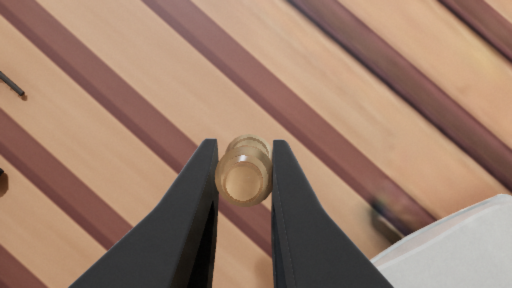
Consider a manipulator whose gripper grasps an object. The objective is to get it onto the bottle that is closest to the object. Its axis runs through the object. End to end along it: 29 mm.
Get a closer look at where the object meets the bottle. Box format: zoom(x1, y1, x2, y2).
zoom(180, 90, 290, 200)
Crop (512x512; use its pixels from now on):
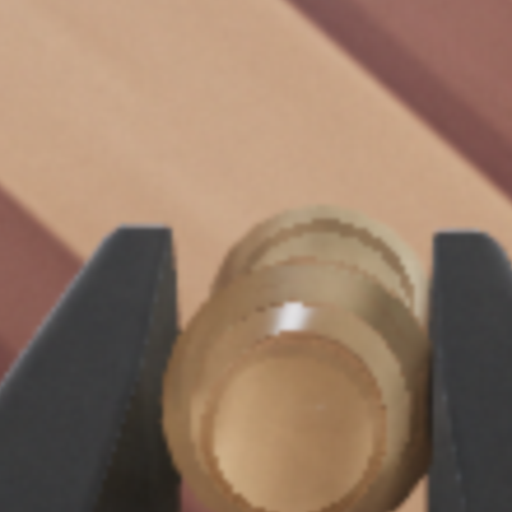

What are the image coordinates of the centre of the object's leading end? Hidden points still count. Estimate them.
(308, 384)

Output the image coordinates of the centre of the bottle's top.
(323, 312)

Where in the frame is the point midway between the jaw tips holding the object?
(304, 308)

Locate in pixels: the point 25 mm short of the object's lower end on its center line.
(294, 427)

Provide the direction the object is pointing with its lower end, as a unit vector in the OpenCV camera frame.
[0.01, -0.02, 1.00]

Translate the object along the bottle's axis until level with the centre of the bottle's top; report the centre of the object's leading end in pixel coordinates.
(308, 384)

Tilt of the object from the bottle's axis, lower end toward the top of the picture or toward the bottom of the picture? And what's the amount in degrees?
Up, 5 deg

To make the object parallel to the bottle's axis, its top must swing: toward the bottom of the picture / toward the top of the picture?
Up

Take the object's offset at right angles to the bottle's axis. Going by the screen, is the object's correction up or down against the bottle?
The correction is up on the screen.

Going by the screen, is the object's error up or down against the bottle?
The error is down on the screen.
